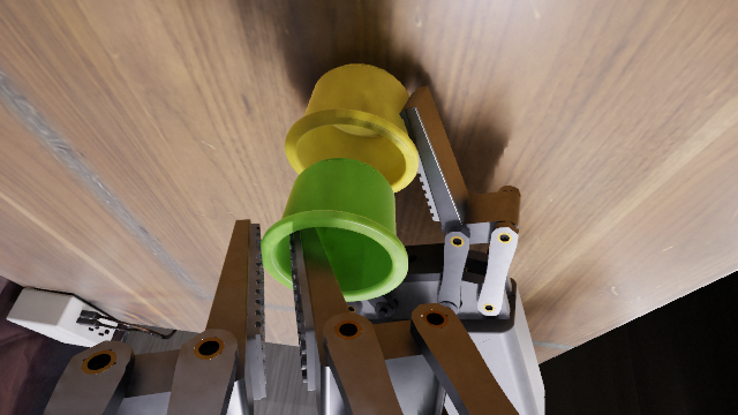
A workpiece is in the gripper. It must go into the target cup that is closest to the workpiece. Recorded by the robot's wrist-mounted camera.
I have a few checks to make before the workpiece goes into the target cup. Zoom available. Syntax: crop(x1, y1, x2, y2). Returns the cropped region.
crop(230, 90, 460, 320)
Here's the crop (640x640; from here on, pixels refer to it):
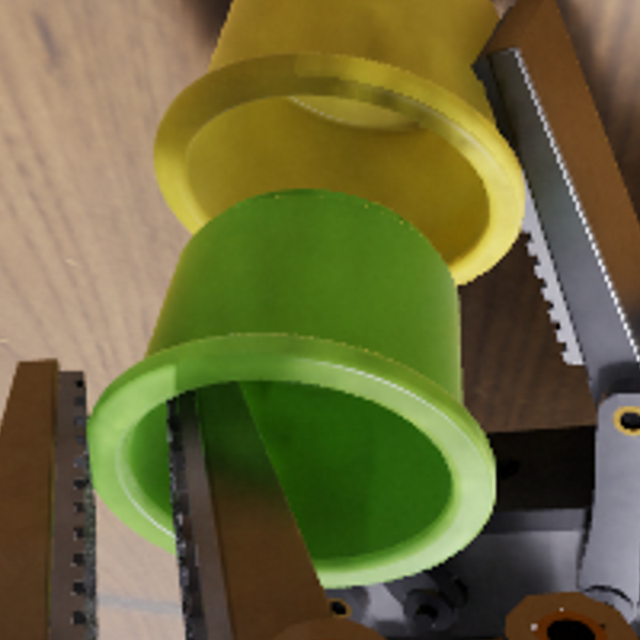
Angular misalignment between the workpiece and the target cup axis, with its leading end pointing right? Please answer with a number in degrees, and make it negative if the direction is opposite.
-1
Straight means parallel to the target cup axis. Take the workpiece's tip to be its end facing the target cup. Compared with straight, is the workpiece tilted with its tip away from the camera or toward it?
It's tilted with its tip away from the camera.
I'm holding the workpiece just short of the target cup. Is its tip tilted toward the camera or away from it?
Away from the camera.
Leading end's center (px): (319, 283)
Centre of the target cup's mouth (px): (335, 201)
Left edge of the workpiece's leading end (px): (190, 262)
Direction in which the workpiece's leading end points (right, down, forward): [0.07, -0.75, 0.66]
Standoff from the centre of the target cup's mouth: 14.2 mm
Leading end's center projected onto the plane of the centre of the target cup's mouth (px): (333, 202)
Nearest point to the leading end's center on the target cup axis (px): (321, 282)
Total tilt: 11°
